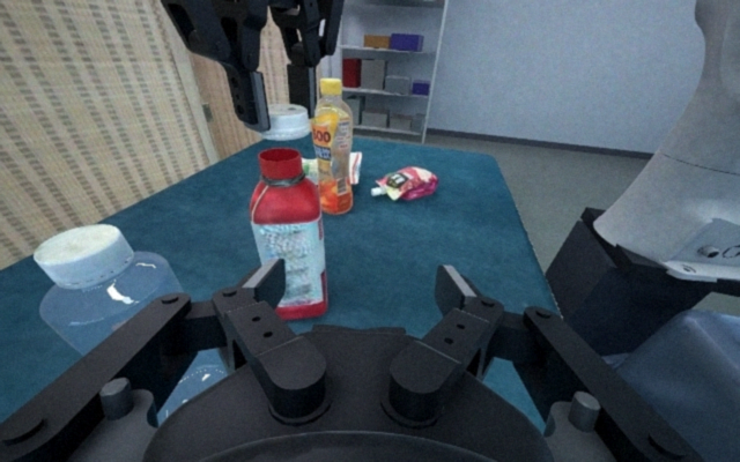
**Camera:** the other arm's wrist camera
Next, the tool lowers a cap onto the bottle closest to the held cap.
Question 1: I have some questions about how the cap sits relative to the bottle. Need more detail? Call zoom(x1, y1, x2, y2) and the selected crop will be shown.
zoom(210, 70, 330, 190)
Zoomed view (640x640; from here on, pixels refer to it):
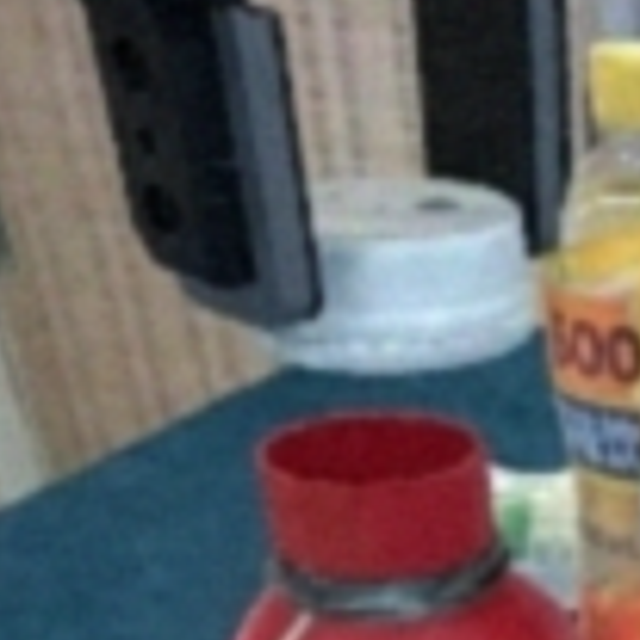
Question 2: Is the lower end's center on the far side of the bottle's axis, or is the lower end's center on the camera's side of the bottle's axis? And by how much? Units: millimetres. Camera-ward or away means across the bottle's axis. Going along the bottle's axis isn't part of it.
Hard to tell from this view: probably between 3.0 mm to the camera's side and 9.0 mm to the far side. I'd look again from closer, or from another side.
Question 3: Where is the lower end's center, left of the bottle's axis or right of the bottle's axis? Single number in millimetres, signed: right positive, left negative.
5.9
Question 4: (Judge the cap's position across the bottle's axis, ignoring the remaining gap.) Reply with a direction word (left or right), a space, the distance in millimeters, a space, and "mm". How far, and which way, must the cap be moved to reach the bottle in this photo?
left 5.9 mm
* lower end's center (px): [395, 330]
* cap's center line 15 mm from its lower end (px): [380, 224]
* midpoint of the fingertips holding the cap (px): [379, 236]
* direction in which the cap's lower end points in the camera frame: [-0.04, 0.80, 0.60]
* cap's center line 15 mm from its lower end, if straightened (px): [381, 224]
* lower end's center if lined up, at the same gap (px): [354, 332]
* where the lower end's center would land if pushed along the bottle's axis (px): [410, 445]
